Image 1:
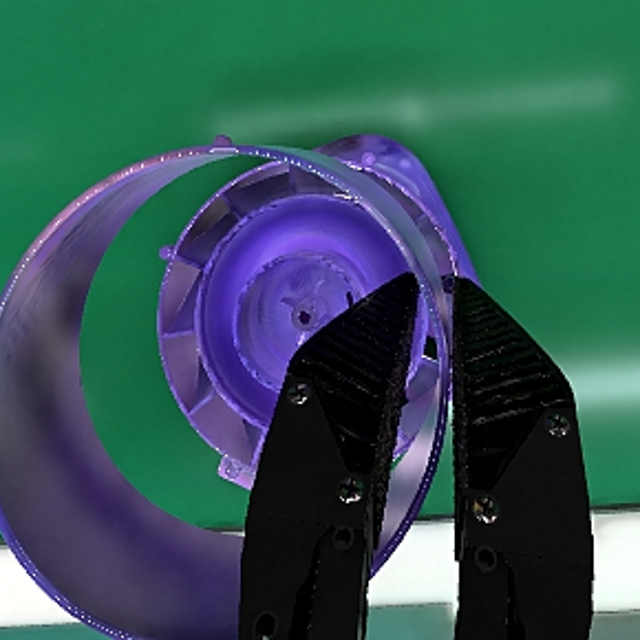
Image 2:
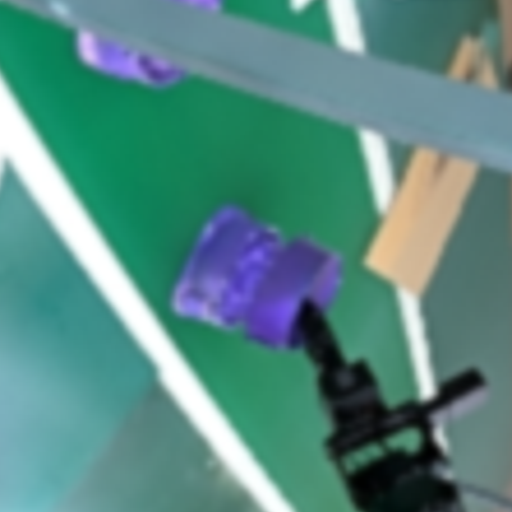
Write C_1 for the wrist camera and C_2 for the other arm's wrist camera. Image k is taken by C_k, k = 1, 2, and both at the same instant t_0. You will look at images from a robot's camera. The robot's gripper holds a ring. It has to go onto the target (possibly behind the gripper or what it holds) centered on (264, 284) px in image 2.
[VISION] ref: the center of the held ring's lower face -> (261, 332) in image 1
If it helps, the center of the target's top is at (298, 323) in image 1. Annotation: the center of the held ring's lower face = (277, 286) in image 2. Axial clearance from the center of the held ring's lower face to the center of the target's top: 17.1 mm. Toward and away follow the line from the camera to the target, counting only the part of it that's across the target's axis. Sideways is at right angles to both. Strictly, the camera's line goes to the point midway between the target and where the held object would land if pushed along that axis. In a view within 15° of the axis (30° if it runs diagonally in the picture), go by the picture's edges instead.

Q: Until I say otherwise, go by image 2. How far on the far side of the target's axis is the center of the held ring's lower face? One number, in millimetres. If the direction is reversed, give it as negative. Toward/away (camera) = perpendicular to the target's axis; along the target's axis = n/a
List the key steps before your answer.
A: Image 2: leading end at (277, 286), target at (264, 284)
Image 1: leading end at (261, 332), target at (298, 323)
Let g be the gap along the axis, d the offset away from image 2's camera, and s the offset downward in image 2
s ≈ -3.6 mm
In image 2 it looks 13.3 mm out along the axis: 0.93 g + 0.36 d = 13.3
In image 1 it looks 10.8 mm out along the axis: 0.32 g - 0.89 d + 0.33 s = 10.8
Solving: g = 17.1 mm, d = -7.3 mm
=> -7.3
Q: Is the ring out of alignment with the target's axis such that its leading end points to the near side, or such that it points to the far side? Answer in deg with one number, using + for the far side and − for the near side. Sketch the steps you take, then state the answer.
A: If it were straight, the ring would be seen about 69° from end-on
It's seen about 73° from end-on
Its tail end leans 73 - 69 = 4° to the far side, so its leading end points to the near side
=> -4
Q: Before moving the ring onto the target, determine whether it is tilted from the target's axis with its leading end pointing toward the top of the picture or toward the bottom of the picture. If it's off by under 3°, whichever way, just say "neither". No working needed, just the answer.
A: neither
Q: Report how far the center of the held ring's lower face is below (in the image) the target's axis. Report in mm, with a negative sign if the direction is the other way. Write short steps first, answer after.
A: Leading end at (277, 286), target at (264, 284)
Gap along the axis ≈ 17.1 mm
Pushed straight on, it lands at (263, 281)
Its miss has a component of 3.2 px toward the top of the picture
Scale that way ≈ 0.89 px/mm
Offset = 3.2 / 0.89 = 3.6 mm
=> -3.6
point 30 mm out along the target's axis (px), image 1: (274, 345)
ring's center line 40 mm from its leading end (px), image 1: (224, 369)
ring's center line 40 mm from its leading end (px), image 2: (308, 300)
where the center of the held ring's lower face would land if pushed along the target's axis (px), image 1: (276, 321)
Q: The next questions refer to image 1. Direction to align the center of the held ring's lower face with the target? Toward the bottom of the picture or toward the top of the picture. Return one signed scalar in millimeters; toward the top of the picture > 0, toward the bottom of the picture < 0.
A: -0.6
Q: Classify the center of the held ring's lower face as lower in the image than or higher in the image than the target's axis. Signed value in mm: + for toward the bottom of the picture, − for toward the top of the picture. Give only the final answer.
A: -0.6
